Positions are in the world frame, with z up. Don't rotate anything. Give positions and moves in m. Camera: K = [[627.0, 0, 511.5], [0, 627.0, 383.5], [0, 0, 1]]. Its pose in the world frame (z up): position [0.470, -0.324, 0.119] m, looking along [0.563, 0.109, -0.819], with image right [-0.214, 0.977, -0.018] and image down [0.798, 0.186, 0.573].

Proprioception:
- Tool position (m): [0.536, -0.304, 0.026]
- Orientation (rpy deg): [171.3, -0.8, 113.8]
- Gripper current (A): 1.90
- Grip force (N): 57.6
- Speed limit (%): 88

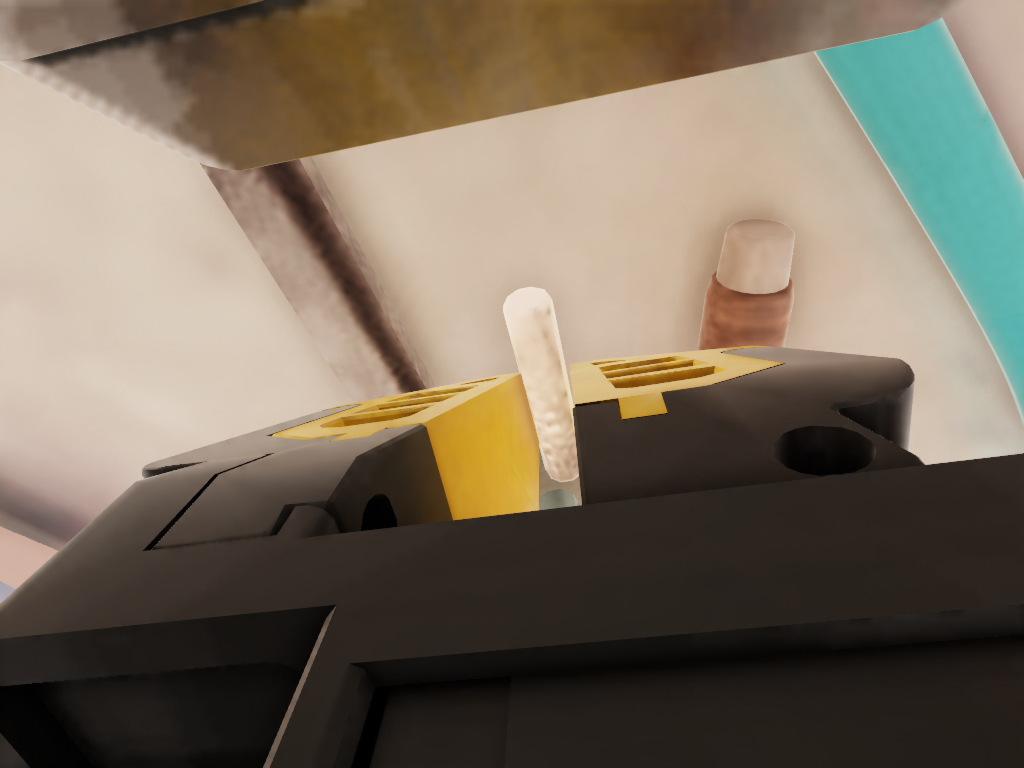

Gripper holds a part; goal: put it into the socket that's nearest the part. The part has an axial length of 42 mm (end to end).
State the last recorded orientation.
[171.3, -0.8, 113.8]
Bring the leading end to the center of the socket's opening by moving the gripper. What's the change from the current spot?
[0.013, 0.001, -0.003]
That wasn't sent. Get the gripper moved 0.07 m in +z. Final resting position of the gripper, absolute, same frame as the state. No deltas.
[0.536, -0.304, 0.096]
